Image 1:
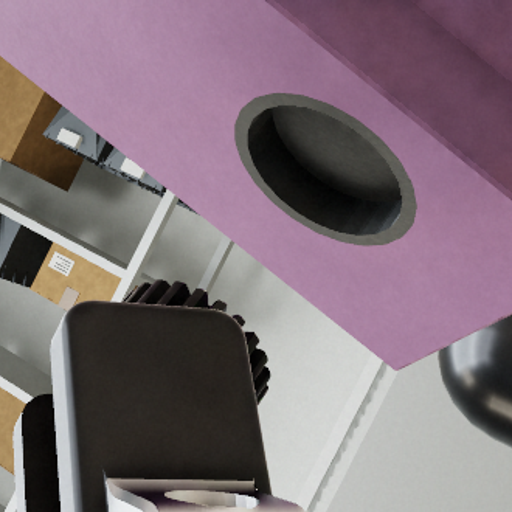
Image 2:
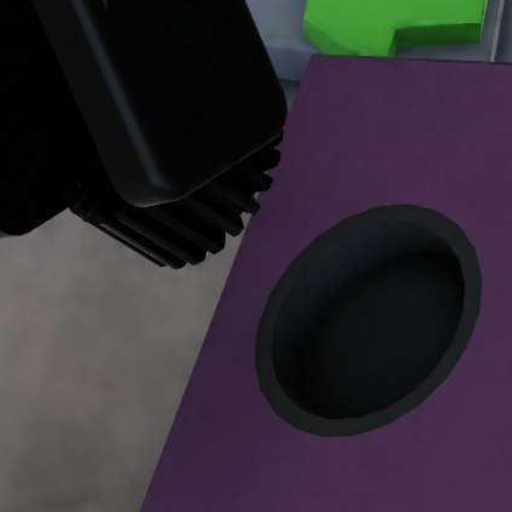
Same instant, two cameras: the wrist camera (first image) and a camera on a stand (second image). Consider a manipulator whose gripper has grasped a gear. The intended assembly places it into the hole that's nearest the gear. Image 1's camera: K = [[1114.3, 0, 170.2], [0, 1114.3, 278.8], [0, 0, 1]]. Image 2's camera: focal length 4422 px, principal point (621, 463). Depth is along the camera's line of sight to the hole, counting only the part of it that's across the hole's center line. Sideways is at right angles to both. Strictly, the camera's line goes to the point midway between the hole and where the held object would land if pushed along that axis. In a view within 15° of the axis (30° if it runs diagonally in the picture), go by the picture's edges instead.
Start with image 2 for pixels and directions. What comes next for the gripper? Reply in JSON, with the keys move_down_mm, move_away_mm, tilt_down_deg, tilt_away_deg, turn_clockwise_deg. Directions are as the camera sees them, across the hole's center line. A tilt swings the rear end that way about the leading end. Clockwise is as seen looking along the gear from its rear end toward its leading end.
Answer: {"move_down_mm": -0.1, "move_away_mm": 0.2, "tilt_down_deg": -8, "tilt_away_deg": -10, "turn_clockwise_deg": 0}
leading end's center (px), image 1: (196, 344)
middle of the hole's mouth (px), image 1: (322, 173)
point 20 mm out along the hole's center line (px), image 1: (248, 274)
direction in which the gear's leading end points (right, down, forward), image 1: [0.50, -0.61, 0.62]
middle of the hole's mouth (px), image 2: (367, 319)
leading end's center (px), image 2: (211, 178)
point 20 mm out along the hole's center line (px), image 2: (273, 233)
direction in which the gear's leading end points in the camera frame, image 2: [0.64, 0.40, 0.65]
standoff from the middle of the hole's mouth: 32.6 mm
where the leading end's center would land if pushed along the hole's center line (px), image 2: (367, 320)
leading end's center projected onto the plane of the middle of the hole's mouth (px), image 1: (320, 172)

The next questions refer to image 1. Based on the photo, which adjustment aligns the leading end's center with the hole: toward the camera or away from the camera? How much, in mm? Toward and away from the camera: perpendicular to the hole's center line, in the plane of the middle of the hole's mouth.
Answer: toward, 0.1 mm
